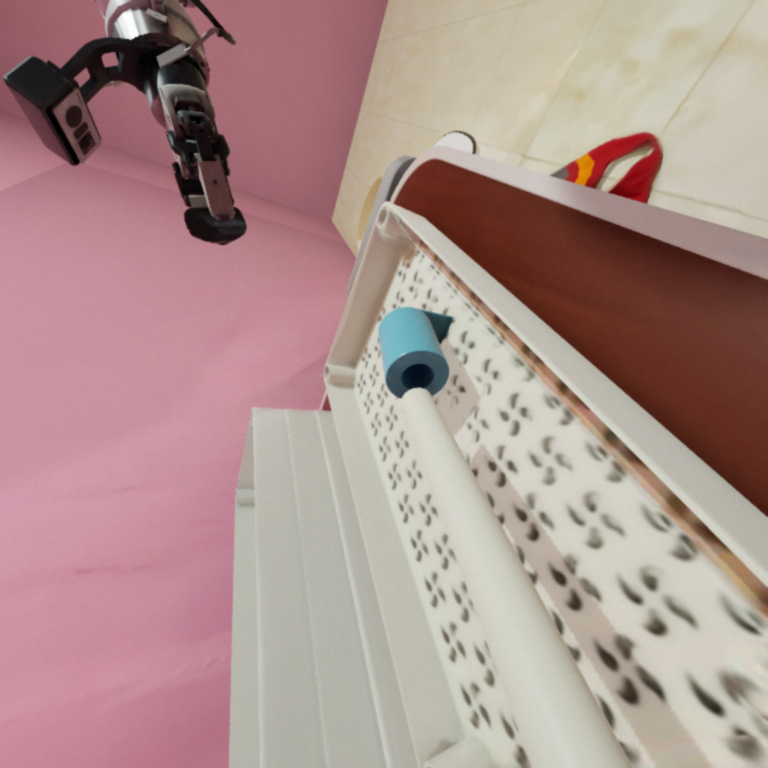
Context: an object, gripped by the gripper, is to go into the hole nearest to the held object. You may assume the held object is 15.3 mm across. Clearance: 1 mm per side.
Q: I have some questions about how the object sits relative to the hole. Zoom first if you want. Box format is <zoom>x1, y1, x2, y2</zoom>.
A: <zoom>330, 330, 510, 510</zoom>
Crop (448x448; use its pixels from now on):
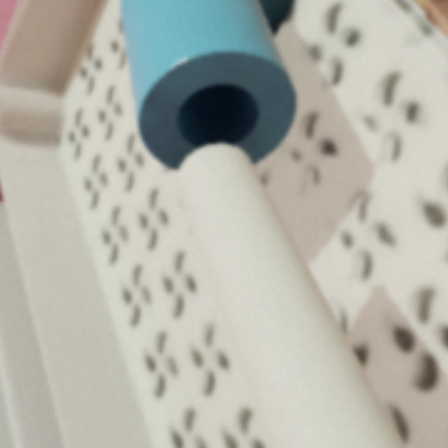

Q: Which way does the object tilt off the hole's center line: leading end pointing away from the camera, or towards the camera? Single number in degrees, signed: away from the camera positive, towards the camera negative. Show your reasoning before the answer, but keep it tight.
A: If it were straight, the object would be seen about 44° from end-on
It's seen about 36° from end-on
Its back end leans 44 - 36 = 8° towards the camera, so its leading end points away from the camera
Final answer: 8

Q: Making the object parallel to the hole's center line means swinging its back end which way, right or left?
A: Left

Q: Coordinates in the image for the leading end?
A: (214, 178)

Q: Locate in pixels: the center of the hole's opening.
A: (217, 117)

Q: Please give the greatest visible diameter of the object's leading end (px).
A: 80 px

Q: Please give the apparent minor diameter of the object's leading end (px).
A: 64 px

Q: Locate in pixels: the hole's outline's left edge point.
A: (177, 128)

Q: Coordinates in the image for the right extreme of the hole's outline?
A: (258, 107)

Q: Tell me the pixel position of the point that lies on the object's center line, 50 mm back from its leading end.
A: (301, 371)

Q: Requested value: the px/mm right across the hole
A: 4.8

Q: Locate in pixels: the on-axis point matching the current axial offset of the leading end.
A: (233, 175)
